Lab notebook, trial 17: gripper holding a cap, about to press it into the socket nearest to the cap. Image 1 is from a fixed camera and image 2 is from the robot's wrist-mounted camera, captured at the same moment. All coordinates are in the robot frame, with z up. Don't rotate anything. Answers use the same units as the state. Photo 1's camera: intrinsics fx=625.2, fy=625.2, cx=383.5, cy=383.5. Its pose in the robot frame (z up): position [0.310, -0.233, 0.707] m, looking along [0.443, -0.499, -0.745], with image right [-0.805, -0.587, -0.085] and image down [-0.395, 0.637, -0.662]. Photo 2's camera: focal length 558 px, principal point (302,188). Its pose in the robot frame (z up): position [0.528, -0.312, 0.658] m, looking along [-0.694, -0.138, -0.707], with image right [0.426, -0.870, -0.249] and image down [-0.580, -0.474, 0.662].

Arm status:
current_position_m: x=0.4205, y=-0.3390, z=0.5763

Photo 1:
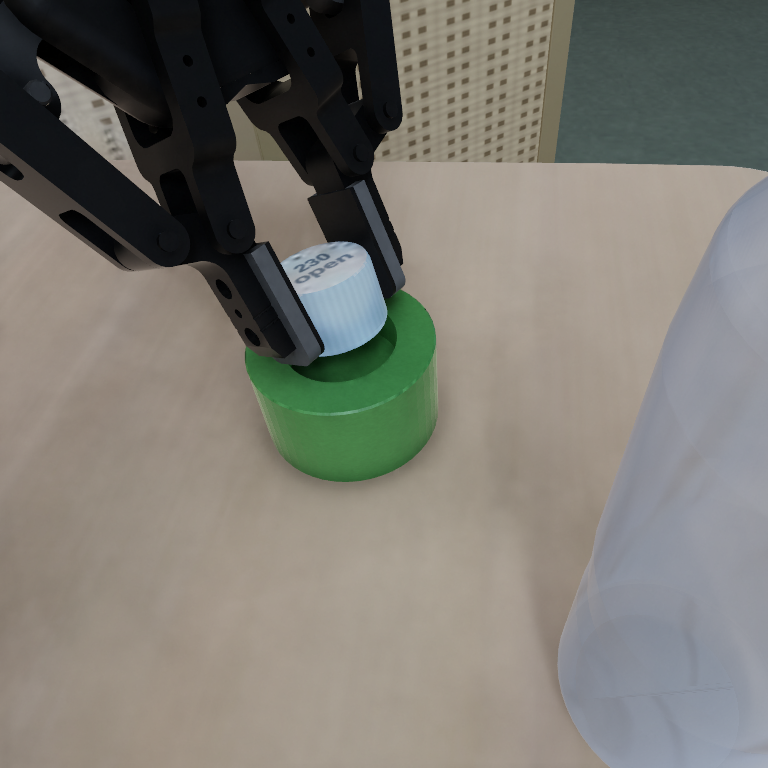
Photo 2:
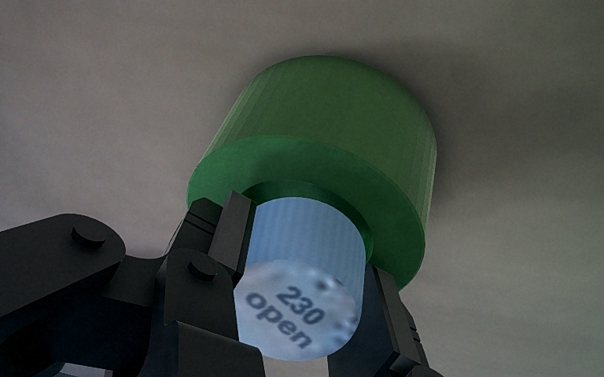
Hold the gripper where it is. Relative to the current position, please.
x=0.0000, y=0.0000, z=0.0000
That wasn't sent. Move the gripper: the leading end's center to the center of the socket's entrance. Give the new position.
x=0.4201, y=-0.3382, z=0.5710
